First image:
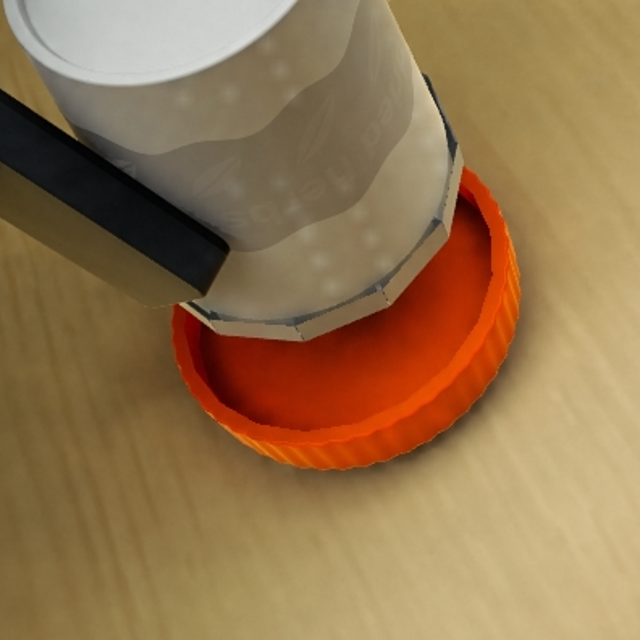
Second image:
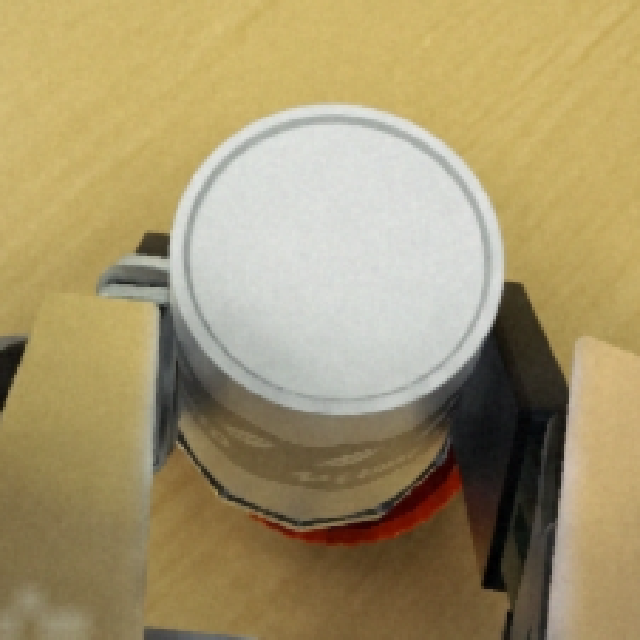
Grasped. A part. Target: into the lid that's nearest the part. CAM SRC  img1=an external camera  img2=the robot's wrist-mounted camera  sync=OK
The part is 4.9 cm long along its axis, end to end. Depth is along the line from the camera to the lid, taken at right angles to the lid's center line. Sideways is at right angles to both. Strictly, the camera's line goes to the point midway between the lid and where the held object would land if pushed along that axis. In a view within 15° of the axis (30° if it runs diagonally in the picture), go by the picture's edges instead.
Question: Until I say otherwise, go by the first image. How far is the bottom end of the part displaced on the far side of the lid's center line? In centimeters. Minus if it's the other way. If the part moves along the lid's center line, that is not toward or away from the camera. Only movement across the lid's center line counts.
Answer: 0.41
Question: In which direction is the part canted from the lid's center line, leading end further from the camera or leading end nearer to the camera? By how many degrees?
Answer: 6 degrees further
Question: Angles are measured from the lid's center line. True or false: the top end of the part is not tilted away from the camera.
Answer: True
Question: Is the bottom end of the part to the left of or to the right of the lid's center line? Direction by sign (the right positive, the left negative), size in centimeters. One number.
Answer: 0.29
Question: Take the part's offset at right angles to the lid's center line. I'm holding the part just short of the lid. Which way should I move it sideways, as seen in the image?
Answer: Left.
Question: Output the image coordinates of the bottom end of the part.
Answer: [298, 191]
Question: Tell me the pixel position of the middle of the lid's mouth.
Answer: [333, 282]
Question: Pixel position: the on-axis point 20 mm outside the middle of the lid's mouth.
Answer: [280, 203]
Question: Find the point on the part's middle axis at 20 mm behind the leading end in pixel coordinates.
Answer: [252, 105]
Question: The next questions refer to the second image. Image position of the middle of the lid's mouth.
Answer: [342, 381]
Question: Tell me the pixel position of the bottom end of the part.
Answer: [315, 374]
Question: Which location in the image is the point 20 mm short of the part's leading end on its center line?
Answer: [323, 333]
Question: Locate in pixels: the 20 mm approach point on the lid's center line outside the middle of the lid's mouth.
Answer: [348, 360]
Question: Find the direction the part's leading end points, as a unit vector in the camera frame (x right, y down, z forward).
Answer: [-0.09, 0.45, 0.89]
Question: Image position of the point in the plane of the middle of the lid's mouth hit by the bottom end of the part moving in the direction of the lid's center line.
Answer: [313, 389]
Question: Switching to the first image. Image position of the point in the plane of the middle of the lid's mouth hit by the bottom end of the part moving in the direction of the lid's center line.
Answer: [338, 252]
